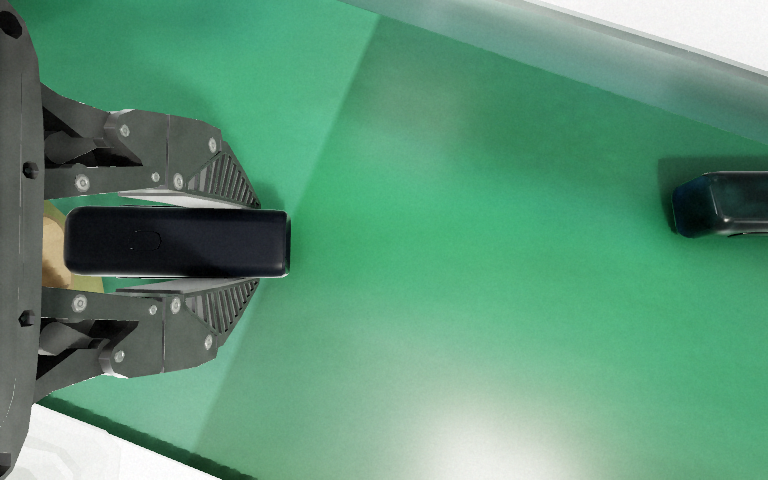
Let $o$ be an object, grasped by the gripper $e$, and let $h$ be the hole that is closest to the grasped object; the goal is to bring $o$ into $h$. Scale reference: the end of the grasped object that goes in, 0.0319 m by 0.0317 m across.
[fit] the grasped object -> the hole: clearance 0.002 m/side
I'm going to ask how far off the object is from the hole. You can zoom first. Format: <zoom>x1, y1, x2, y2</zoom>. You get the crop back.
<zoom>0, 0, 450, 450</zoom>
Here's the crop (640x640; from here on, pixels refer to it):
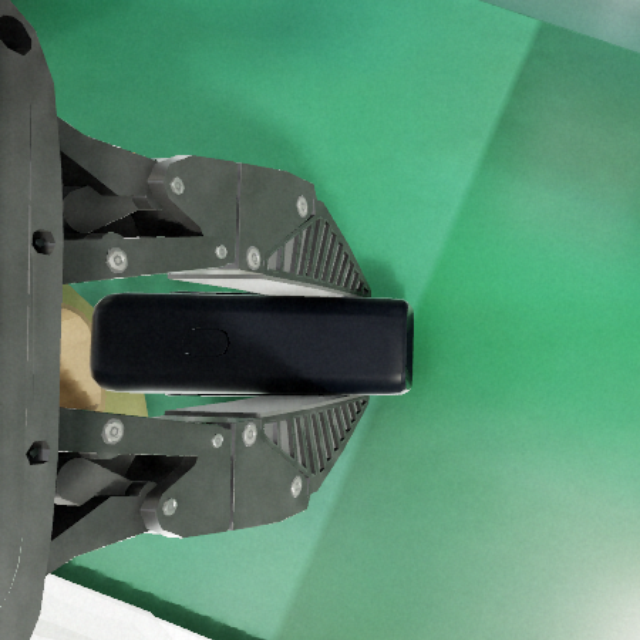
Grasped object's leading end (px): (118, 343)
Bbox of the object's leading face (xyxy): [83, 295, 147, 386]
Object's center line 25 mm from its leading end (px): (196, 344)
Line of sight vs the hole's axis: 55°
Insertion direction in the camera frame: [-0.95, 0.29, -0.08]
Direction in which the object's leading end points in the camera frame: [-1.00, -0.02, -0.06]

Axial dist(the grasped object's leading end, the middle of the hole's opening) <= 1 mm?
No
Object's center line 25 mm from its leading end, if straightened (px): (193, 321)
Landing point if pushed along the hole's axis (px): (76, 355)

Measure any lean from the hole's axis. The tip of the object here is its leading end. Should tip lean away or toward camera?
toward

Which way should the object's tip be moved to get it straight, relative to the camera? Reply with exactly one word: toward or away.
toward

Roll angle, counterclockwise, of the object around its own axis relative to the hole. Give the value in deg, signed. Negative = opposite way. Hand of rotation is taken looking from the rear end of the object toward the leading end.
9

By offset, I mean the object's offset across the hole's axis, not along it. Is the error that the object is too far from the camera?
Yes
